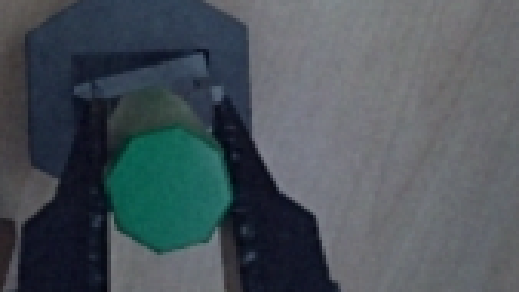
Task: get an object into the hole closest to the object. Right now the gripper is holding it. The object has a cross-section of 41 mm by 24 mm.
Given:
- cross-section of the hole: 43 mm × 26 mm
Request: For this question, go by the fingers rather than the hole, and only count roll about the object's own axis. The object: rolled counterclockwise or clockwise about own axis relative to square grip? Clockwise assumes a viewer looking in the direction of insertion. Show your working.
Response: Across its leading end, its midline runs from (80, 123) to (211, 90)
Square in the fingers, that would run from (78, 108) to (213, 105)
So it's rolled about 13° counterclockwise
Answer: Counterclockwise

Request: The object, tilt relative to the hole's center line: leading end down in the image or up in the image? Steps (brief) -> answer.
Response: Leading end at (146, 106)
50 mm back along its center line: (153, 130)
If it were straight, that would be at (180, 119)
The difference has a component of 11.1 px down in the image
At about 4.17 px/mm, that's 11.1 / 4.17 = 2.7 mm
Its tail end leans asin(2.7 / 50) = 3° that way, so its leading end points up in the image
Answer: Up

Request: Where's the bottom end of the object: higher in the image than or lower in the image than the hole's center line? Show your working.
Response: Leading end at (146, 106), hole at (142, 93)
Gap along the axis ≈ 4.9 mm
Pushed straight in, it lands at (143, 105)
Its miss has a component of 12.0 px down in the image
Scale that way ≈ 3.26 px/mm
Offset = 12.0 / 3.26 = 3.7 mm
Answer: Lower

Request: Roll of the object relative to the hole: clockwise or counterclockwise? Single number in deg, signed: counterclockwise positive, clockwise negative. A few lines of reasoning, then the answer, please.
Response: Across its leading end, its midline runs from (80, 123) to (211, 90)
Matched to the hole, that would run from (78, 109) to (213, 104)
So it's rolled about 12° counterclockwise
Answer: +12

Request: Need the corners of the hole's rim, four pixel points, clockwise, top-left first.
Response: (70, 54), (208, 48), (211, 132), (73, 140)

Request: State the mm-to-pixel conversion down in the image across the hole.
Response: 3.3

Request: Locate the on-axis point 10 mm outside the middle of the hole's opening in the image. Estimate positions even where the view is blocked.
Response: (147, 95)

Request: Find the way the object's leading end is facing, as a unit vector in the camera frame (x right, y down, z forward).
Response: [-0.02, -0.01, 1.00]

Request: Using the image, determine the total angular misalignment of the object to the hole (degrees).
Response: 8°
